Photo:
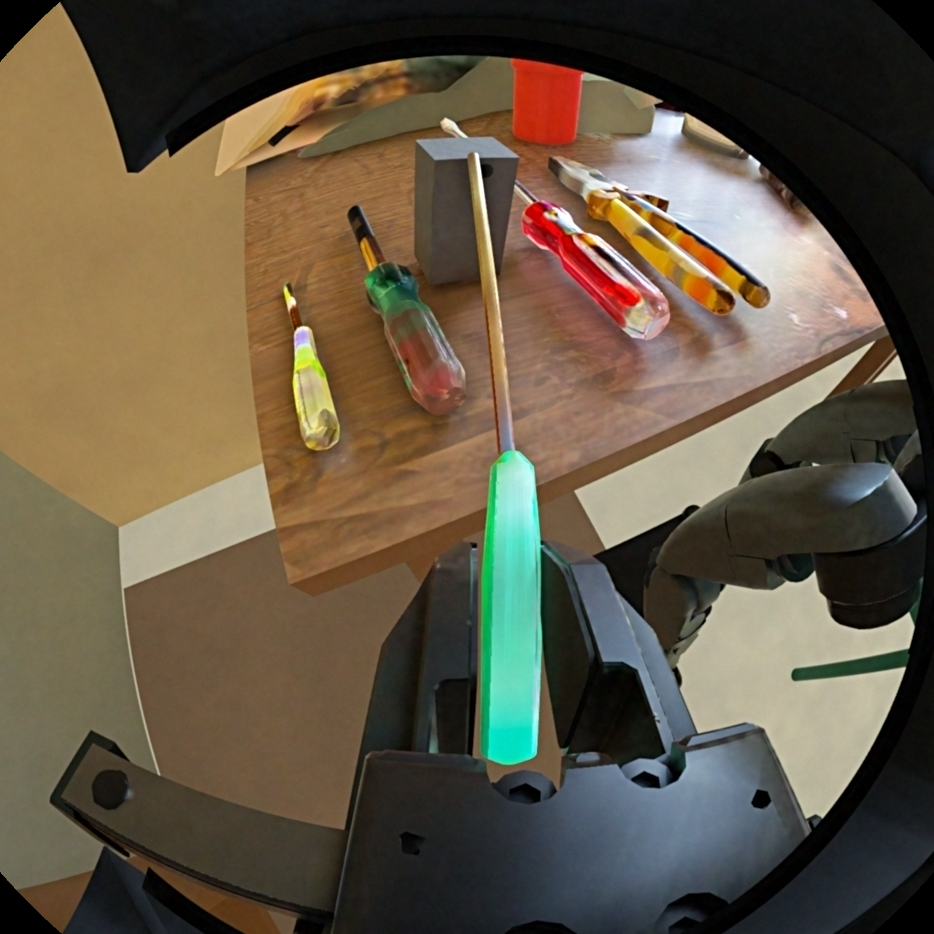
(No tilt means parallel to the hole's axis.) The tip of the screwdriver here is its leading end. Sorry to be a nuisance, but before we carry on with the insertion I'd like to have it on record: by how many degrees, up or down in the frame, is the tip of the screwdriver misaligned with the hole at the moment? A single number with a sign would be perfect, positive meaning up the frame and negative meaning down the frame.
+12°
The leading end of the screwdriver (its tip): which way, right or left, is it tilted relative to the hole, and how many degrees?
Right, 19°
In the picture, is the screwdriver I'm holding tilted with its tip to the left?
No
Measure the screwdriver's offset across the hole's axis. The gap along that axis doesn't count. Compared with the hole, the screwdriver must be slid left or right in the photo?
Right
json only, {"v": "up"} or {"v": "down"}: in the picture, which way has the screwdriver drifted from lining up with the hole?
{"v": "up"}
